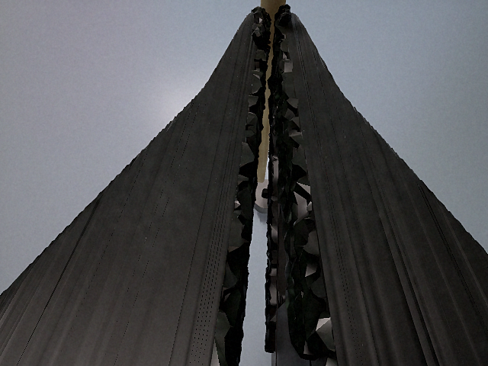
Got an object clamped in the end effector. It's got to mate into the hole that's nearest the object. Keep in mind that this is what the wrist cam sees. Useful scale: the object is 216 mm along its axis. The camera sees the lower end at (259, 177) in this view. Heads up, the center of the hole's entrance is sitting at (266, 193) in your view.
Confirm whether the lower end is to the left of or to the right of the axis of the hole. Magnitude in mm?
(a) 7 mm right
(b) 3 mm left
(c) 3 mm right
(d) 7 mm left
d

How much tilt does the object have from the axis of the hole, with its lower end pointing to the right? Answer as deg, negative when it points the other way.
0.7

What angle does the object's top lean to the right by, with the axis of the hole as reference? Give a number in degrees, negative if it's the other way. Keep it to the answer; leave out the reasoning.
-0.7

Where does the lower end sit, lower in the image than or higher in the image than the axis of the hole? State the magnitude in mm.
5 mm higher

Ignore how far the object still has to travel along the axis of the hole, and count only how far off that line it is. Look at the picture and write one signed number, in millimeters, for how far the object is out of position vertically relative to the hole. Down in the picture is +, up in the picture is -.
-5 mm
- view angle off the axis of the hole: 10.0°

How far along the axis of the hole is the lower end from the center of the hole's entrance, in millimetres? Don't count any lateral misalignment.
Unclear from nearly end-on: probably 25 to 55 mm. A side view would settle it.
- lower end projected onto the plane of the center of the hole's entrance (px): (258, 188)
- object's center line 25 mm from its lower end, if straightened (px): (260, 169)
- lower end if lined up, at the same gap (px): (269, 184)
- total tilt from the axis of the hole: 0.8°
